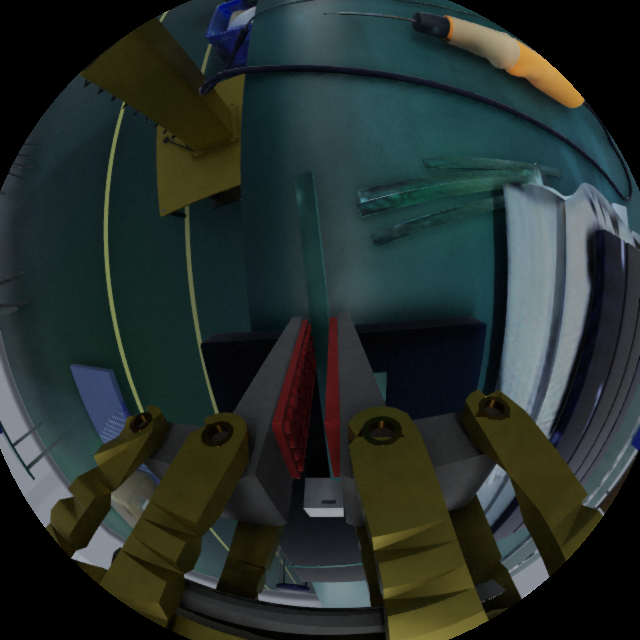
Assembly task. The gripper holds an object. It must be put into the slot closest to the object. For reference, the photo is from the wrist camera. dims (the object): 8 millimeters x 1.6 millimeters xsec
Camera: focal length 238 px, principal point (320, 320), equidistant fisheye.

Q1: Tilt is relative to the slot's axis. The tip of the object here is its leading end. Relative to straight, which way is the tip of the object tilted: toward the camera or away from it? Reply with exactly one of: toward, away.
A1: toward
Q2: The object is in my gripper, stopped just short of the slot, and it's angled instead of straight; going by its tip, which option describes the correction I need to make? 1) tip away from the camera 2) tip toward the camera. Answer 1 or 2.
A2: 1
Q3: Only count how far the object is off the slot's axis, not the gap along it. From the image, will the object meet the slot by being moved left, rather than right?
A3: Yes
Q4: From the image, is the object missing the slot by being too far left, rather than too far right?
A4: No
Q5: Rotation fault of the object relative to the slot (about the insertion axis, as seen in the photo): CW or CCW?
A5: CW
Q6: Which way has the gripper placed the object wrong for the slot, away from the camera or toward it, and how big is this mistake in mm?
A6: Away from the camera, 8 mm.
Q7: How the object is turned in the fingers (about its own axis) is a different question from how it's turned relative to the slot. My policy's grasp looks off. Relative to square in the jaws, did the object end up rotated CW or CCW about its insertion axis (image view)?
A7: CW
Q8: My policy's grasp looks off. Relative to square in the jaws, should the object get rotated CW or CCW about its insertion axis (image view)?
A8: CCW
